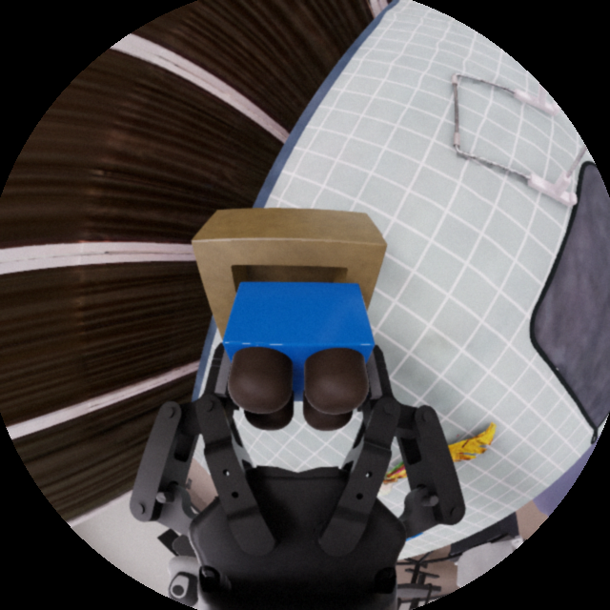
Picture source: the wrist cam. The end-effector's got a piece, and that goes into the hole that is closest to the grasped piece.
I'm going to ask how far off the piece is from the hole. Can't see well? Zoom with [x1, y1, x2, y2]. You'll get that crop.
[170, 220, 400, 450]
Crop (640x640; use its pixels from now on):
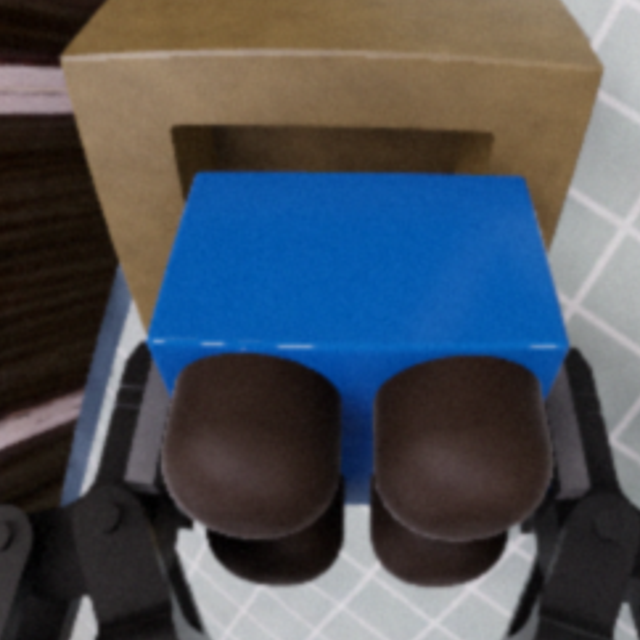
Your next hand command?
Move the piece 0.6 cm left and 0.3 cm towards the camera. Then push it straight in.
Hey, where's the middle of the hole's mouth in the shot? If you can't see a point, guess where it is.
(331, 245)
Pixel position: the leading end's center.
(359, 284)
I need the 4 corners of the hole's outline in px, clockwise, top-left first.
(169, 125), (495, 132), (452, 333), (212, 328)
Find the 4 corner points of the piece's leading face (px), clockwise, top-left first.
(193, 171), (527, 175), (478, 364), (238, 361)
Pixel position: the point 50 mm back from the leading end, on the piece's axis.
(357, 508)
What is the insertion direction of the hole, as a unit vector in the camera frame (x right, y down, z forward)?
[-0.02, -0.69, 0.72]
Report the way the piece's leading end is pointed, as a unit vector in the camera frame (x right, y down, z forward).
[-0.01, -0.70, 0.71]
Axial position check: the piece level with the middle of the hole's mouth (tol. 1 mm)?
No
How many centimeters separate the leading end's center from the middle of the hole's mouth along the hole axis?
0.9 cm
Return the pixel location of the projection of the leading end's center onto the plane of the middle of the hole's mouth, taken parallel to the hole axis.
(359, 255)
